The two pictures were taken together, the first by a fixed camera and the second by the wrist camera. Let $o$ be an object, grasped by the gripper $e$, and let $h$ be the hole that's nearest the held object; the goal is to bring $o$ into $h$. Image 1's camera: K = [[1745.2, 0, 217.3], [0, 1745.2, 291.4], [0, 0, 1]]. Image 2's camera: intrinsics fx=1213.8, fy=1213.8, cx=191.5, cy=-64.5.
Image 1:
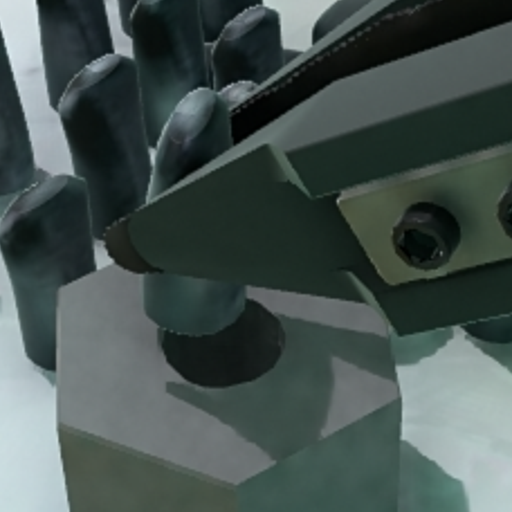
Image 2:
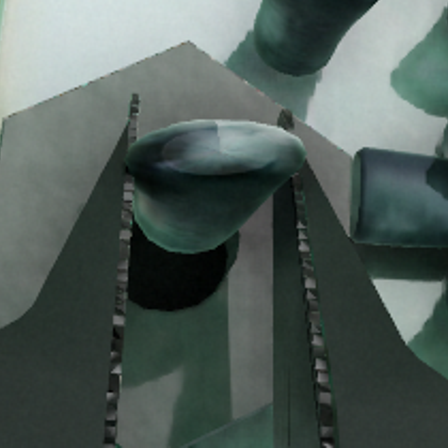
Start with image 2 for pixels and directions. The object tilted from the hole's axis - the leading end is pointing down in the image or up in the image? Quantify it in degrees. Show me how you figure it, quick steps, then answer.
Leading end at (187, 195)
20 mm back along its center line: (212, 162)
If it were straight, that would be at (200, 154)
The difference has a component of 8.1 px down in the image
At about 12.33 px/mm, that's 8.1 / 12.33 = 0.7 mm
Its top leans asin(0.7 / 20) = 2° that way, so its leading end points up in the image
Answer: 2 deg up
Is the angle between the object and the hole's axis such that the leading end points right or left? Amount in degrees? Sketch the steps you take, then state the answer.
Leading end at (187, 195)
20 mm back along its center line: (212, 162)
If it were straight, that would be at (200, 154)
The difference has a component of 11.9 px right
At about 12.33 px/mm, that's 11.9 / 12.33 = 1.0 mm
Its top leans asin(1.0 / 20) = 3° that way, so its leading end points left
Answer: 3 deg left
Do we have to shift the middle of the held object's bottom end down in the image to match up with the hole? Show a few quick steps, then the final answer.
Leading end at (187, 195), hole at (167, 240)
Gap along the axis ≈ 2.7 mm
Pushed straight in, it lands at (186, 199)
Its miss has a component of 40.5 px up in the image
Scale that way ≈ 10.39 px/mm
Offset = 40.5 / 10.39 = 3.9 mm
Answer: yes
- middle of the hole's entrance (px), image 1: (223, 340)
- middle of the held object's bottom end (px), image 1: (193, 302)
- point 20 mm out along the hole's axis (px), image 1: (215, 197)
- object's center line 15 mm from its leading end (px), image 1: (193, 192)
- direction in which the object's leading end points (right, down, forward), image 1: [-0.01, 0.75, 0.66]
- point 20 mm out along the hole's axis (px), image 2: (176, 208)
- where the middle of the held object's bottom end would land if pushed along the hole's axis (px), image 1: (195, 321)
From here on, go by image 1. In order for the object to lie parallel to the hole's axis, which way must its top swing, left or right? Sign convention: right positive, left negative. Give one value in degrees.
-3
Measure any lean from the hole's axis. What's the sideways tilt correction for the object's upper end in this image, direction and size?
Left, 3°
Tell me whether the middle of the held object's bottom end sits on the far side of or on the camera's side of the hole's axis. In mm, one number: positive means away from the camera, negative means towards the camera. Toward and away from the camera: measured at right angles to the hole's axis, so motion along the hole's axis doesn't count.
+3.2
